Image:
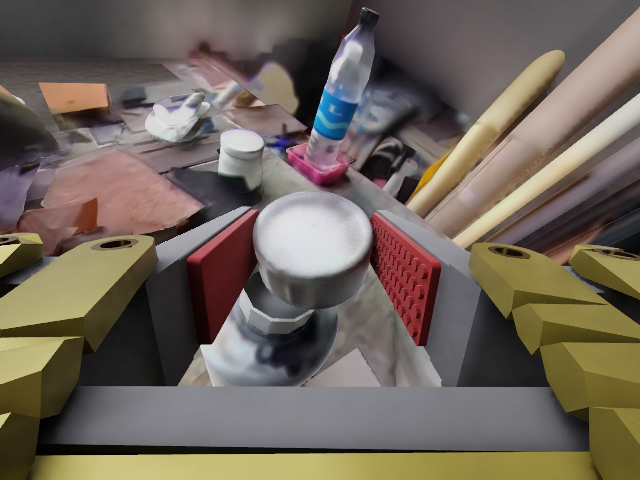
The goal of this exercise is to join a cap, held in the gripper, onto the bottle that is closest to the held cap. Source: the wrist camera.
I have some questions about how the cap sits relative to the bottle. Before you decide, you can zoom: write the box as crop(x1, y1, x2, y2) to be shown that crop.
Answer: crop(210, 190, 420, 400)
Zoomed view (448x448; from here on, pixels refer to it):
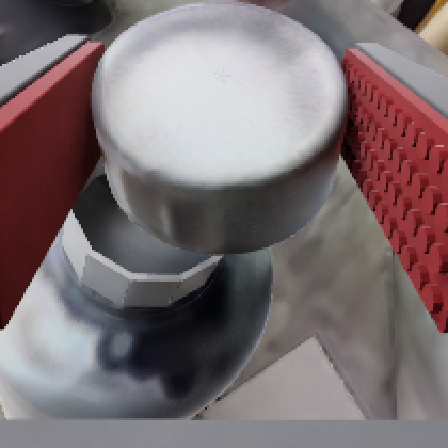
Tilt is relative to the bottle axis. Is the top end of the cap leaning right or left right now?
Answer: Left
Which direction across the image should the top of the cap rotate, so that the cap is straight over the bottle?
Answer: Right
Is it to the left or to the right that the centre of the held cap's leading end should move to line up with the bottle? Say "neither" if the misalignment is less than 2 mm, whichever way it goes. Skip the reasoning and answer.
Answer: Left
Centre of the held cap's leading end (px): (221, 149)
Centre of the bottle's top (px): (156, 197)
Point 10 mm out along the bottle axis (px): (164, 175)
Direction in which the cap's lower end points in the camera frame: [-0.03, 0.65, 0.76]
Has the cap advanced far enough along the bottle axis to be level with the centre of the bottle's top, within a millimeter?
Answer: No
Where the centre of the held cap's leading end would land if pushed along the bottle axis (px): (195, 203)
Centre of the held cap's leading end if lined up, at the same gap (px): (177, 140)
